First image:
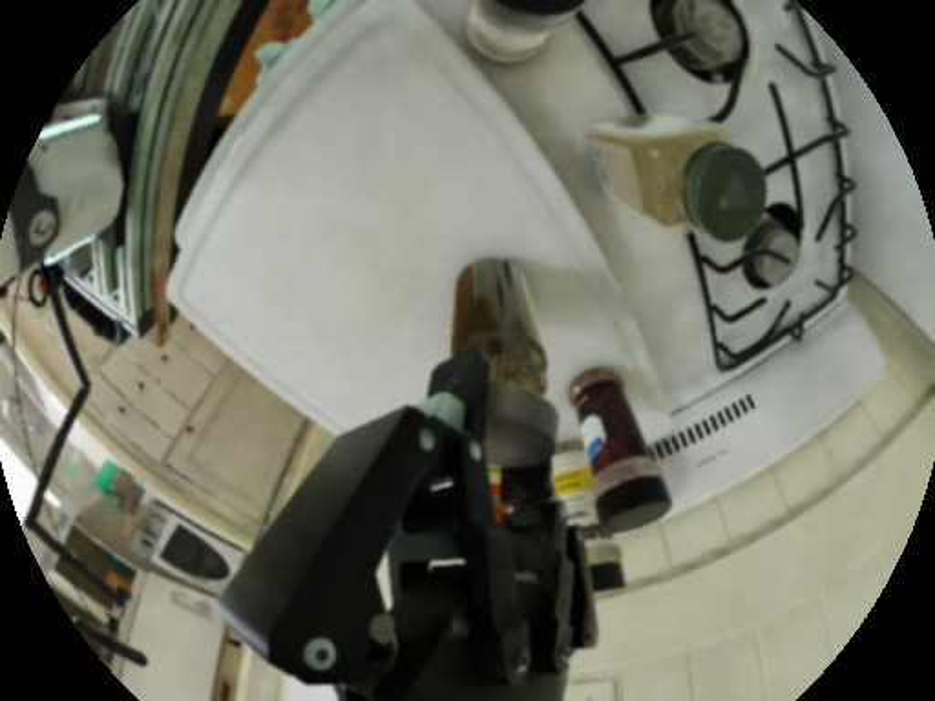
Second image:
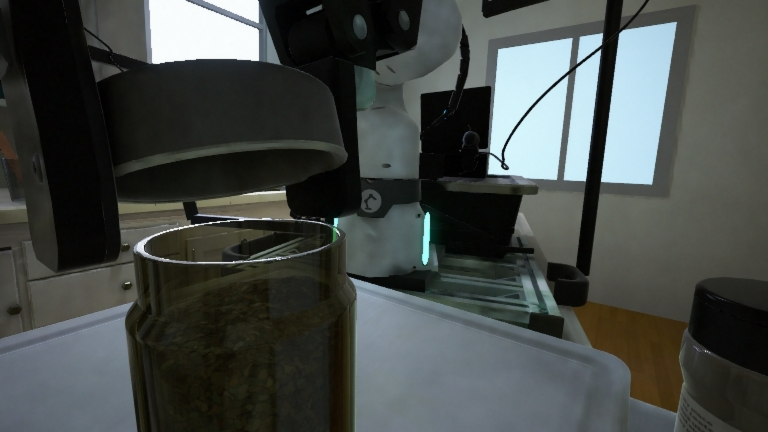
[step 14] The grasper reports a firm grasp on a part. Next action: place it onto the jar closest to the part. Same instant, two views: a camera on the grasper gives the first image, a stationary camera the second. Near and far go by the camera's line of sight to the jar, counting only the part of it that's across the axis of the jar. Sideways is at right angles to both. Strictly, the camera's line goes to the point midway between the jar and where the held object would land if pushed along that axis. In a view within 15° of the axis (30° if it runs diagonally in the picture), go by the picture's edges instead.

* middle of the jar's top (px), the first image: (500, 390)
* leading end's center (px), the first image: (502, 414)
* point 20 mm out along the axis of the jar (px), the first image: (504, 429)
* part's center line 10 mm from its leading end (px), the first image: (497, 437)
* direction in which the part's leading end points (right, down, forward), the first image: [0.23, -0.74, 0.63]
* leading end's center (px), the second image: (235, 180)
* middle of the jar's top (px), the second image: (250, 235)
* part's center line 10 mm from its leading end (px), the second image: (224, 130)
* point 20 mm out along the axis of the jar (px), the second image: (245, 135)
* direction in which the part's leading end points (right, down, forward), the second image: [0.21, 0.98, 0.00]
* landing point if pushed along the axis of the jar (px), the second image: (238, 235)
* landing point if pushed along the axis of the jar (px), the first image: (500, 393)

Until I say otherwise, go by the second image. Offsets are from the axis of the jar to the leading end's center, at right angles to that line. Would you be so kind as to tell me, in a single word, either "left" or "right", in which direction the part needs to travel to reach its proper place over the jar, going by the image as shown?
right

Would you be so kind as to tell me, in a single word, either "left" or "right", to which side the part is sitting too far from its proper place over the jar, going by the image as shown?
left

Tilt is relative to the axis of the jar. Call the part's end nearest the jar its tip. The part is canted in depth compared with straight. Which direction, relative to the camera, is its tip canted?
Toward the camera

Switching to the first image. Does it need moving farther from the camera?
No.
